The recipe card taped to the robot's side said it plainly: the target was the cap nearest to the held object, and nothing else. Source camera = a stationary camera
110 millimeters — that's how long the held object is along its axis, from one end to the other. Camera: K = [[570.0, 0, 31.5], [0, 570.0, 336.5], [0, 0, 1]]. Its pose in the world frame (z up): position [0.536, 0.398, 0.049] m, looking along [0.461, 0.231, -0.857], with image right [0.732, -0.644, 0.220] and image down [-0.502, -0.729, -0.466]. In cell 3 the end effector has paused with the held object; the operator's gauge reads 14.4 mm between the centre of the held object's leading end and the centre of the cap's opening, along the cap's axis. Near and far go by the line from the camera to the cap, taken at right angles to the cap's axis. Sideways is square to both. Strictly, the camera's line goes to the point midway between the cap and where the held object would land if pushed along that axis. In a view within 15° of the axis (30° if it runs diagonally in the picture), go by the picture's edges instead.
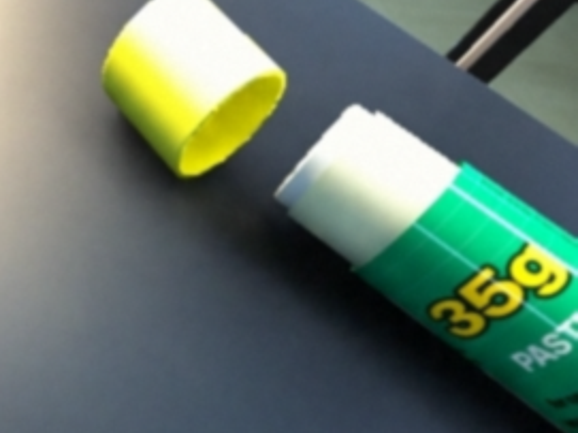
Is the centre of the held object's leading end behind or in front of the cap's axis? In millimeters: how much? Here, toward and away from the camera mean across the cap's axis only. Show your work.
Leading end at (311, 152), cap at (229, 128)
Gap along the axis ≈ 14.4 mm
Pushed straight in, it lands at (270, 109)
Its miss has a component of 14.7 px away from the viewer
Scale that way ≈ 1.42 px/mm
Offset = 14.7 / 1.42 = 10.4 mm
Answer: Behind, 10.4 mm

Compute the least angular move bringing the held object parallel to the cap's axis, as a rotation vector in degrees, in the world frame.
[1, 0, -14]

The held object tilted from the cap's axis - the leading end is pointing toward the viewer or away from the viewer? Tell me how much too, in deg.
Toward, 11°

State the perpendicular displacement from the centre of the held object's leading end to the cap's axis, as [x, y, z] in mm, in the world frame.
[-13.2, 1.7, -1.4]

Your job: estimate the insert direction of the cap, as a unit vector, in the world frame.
[0.12, 0.99, 0.00]

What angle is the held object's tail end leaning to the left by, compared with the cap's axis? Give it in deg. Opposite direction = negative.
-8

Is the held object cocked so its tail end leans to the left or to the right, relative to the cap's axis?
Right
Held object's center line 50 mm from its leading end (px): (505, 292)
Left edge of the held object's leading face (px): (272, 196)
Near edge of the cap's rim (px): (212, 113)
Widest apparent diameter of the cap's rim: 136 px
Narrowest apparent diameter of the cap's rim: 41 px
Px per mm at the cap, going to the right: 4.9
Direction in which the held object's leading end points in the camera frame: [-0.73, -0.66, 0.18]
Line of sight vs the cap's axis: 70°
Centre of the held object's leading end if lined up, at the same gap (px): (271, 172)
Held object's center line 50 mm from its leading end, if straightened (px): (480, 322)
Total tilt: 14°
